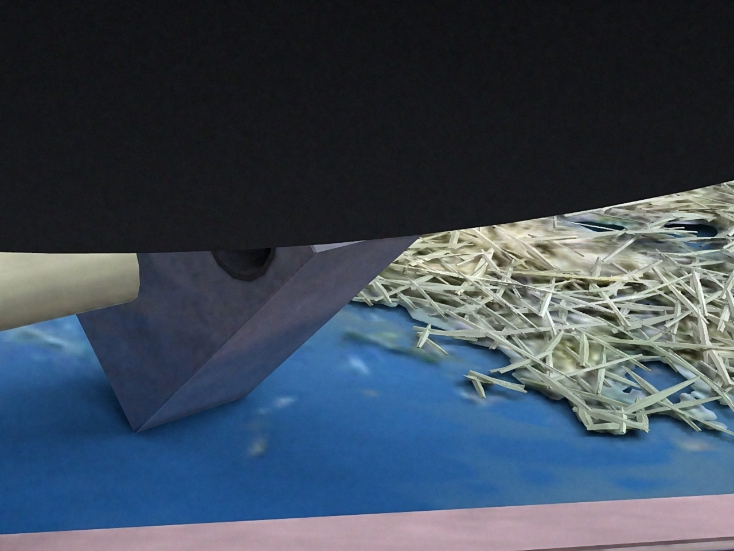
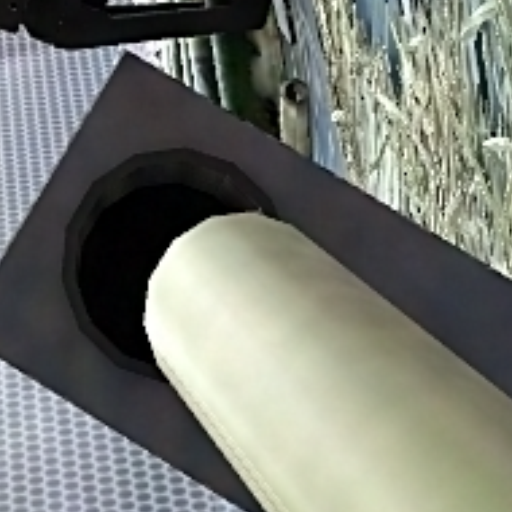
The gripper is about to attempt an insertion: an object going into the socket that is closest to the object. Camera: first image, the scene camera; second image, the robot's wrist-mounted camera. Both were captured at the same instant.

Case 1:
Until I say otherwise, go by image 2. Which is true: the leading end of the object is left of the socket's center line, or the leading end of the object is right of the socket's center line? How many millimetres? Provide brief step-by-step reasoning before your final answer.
Leading end at (240, 309), socket at (176, 263)
Gap along the axis ≈ 29.4 mm
Pushed straight in, it lands at (226, 314)
Its miss has a component of 49.6 px right
Scale that way ≈ 8.14 px/mm
Offset = 49.6 / 8.14 = 6.1 mm
Answer: right, 6.1 mm

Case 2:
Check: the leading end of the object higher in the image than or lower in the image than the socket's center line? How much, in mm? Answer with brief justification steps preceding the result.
Leading end at (240, 309), socket at (176, 263)
Gap along the axis ≈ 29.4 mm
Pushed straight in, it lands at (226, 314)
Its miss has a component of 51.0 px down in the image
Scale that way ≈ 8.38 px/mm
Offset = 51.0 / 8.38 = 6.1 mm
Answer: lower, 6.1 mm

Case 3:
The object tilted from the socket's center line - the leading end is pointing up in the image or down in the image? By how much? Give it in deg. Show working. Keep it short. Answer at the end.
Leading end at (240, 309)
50 mm back along its center line: (367, 441)
If it were straight, that would be at (272, 297)
The difference has a component of 143.8 px down in the image
At about 11.73 px/mm, that's 143.8 / 11.73 = 12.3 mm
Its rear end leans asin(12.3 / 50) = 14° that way, so its leading end points up in the image
Answer: up, 14°

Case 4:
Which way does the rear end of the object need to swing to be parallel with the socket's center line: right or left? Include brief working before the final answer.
Leading end at (240, 309)
50 mm back along its center line: (367, 441)
If it were straight, that would be at (272, 297)
The difference has a component of 94.4 px right
At about 11.29 px/mm, that's 94.4 / 11.29 = 8.4 mm
Its rear end leans asin(8.4 / 50) = 10° that way, so its leading end points left
Answer: left
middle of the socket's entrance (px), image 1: (238, 225)
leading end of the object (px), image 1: (122, 256)
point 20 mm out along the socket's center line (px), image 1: (174, 239)
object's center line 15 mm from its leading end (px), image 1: (61, 269)
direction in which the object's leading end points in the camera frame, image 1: [0.87, -0.21, 0.45]
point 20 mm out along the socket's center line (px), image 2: (181, 256)
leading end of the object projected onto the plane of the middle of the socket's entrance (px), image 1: (218, 235)
